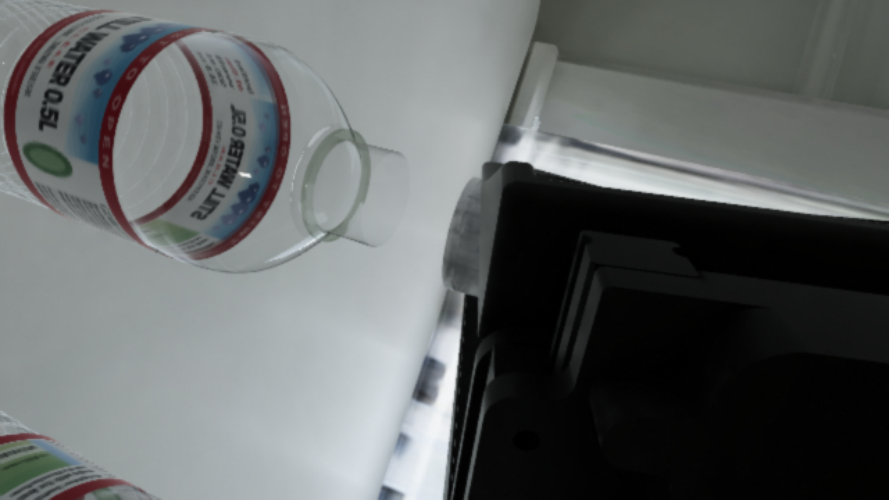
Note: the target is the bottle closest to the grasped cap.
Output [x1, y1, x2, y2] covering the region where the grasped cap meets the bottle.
[250, 70, 520, 340]
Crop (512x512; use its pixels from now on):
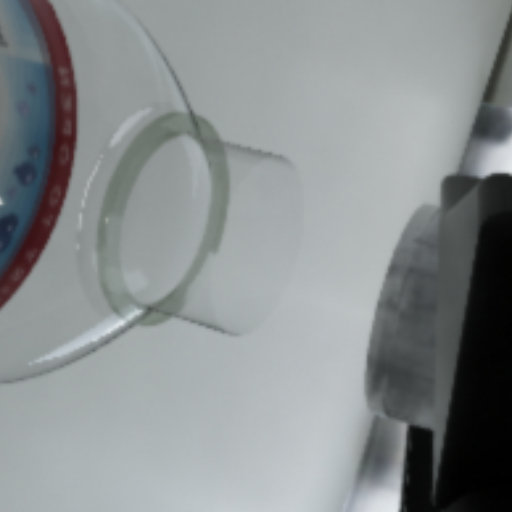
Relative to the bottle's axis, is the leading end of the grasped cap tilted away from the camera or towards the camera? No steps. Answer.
towards
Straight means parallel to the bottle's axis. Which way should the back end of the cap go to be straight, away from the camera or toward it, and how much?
Toward the camera, 5 degrees.
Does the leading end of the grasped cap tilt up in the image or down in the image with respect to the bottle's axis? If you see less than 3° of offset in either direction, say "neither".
neither
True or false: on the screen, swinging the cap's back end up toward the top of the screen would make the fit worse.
True
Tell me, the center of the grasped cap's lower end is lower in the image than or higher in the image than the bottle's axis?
lower
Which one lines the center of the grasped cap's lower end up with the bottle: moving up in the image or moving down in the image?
up
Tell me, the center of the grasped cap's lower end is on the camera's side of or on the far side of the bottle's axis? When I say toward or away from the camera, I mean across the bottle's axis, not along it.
far side
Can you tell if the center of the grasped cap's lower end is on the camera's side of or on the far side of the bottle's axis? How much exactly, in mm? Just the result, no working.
far side, 5.8 mm
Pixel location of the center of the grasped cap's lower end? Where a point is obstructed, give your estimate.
(402, 309)
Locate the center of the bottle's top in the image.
(174, 222)
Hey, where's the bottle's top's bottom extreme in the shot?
(144, 327)
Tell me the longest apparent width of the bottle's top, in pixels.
219 px
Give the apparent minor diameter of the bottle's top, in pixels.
115 px
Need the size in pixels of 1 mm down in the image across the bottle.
7.3
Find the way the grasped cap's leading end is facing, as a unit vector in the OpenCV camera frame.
[-0.94, -0.25, 0.24]
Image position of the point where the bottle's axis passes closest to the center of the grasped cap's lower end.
(395, 285)
